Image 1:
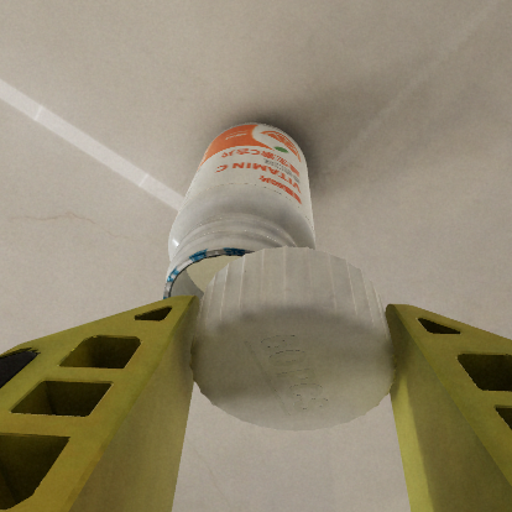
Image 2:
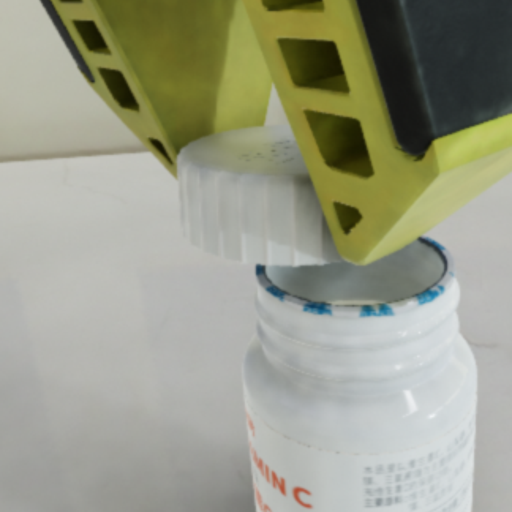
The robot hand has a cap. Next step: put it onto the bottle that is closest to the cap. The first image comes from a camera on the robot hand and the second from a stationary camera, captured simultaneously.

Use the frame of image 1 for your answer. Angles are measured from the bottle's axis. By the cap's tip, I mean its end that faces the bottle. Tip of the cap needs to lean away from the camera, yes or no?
Yes

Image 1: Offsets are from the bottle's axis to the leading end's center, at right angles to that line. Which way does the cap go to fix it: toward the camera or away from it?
Away from the camera, 3.5 mm.

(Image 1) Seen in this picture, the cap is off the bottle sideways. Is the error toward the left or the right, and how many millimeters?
Toward the right, 13.7 mm

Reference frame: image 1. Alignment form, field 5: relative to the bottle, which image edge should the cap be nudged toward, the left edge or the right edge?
Left edge
